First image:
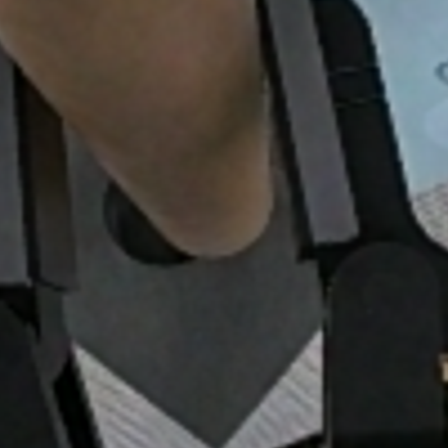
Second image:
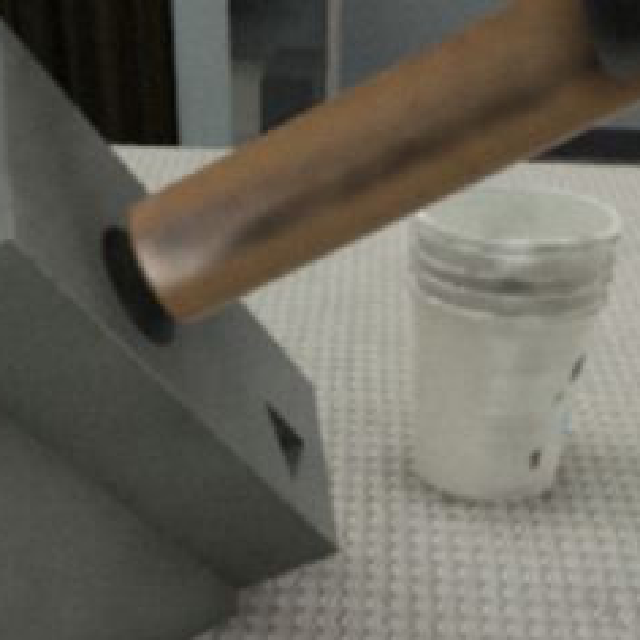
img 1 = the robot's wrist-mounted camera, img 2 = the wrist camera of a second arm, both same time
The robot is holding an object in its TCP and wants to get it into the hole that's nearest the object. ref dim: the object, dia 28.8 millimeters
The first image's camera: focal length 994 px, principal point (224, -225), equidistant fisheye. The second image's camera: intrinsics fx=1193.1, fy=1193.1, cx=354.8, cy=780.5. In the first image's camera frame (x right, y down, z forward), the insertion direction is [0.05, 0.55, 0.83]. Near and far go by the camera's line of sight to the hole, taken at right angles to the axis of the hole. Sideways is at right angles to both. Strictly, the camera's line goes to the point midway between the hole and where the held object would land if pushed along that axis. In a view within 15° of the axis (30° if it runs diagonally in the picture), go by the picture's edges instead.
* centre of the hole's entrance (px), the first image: (164, 207)
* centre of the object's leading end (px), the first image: (212, 200)
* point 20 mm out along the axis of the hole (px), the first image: (154, 194)
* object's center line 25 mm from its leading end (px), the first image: (204, 182)
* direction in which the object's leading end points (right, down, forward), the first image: [0.06, 0.55, 0.83]
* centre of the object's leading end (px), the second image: (159, 266)
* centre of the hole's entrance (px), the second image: (139, 287)
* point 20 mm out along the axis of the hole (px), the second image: (206, 253)
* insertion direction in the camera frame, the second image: [-0.89, 0.27, 0.36]
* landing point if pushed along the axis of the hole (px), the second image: (118, 287)
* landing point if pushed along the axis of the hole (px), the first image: (215, 207)
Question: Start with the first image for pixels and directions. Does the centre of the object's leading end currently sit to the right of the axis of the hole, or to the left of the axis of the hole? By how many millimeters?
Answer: 13.0 mm right
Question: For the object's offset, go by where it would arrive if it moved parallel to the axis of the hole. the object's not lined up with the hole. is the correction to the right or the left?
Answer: to the left
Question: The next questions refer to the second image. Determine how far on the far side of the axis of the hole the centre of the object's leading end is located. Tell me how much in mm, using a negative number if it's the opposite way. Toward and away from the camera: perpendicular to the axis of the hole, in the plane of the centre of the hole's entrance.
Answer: -12.8
